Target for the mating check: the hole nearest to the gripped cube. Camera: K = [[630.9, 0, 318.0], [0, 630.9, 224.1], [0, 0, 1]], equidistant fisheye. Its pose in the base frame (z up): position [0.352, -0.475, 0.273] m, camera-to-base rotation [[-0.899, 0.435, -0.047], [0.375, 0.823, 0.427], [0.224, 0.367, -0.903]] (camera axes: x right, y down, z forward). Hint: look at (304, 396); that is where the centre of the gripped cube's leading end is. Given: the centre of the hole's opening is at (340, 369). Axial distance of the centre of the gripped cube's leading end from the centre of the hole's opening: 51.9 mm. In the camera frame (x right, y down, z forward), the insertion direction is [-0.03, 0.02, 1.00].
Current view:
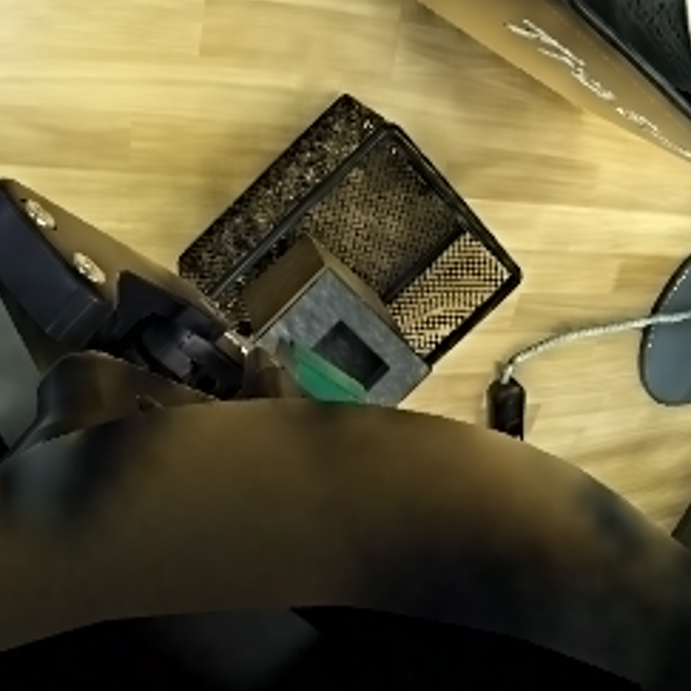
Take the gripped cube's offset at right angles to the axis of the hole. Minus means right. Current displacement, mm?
14.1 mm
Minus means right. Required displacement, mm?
-14.1 mm
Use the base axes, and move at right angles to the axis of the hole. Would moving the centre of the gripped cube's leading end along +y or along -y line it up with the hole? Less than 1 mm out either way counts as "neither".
+y
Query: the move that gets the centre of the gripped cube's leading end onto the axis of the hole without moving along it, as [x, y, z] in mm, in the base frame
[-11.5, 7.6, 3.8]
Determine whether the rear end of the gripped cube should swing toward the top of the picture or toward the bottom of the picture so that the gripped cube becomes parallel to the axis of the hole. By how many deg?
Hard to tell from this view: somewhere between 24° up and 23° down. I'd look again from closer, or from another side.
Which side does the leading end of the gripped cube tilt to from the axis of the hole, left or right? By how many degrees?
Can't tell exactly from this view: somewhere between 16° left and 30° right. I'd look again from closer, or from another side.
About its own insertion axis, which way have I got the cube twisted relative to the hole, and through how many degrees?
Counterclockwise, through 10 degrees.
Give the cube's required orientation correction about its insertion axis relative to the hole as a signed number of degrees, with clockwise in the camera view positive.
10°
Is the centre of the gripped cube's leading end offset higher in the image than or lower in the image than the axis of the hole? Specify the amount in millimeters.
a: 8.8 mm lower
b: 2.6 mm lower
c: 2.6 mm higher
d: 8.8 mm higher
c
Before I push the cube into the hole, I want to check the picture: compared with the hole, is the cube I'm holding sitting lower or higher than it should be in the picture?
higher
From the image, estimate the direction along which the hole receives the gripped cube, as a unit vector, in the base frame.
[-0.01, 0.44, -0.90]
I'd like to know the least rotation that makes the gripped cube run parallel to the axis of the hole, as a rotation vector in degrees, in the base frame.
[0, 0, 0]
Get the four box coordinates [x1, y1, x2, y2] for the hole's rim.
[289, 318, 391, 417]
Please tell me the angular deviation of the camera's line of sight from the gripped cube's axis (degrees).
14
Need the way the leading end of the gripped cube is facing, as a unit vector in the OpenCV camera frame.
[-0.02, 0.02, 1.00]
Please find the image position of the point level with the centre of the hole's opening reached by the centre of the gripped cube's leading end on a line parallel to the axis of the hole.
(303, 362)
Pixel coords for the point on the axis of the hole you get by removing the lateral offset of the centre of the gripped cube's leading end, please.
(351, 404)
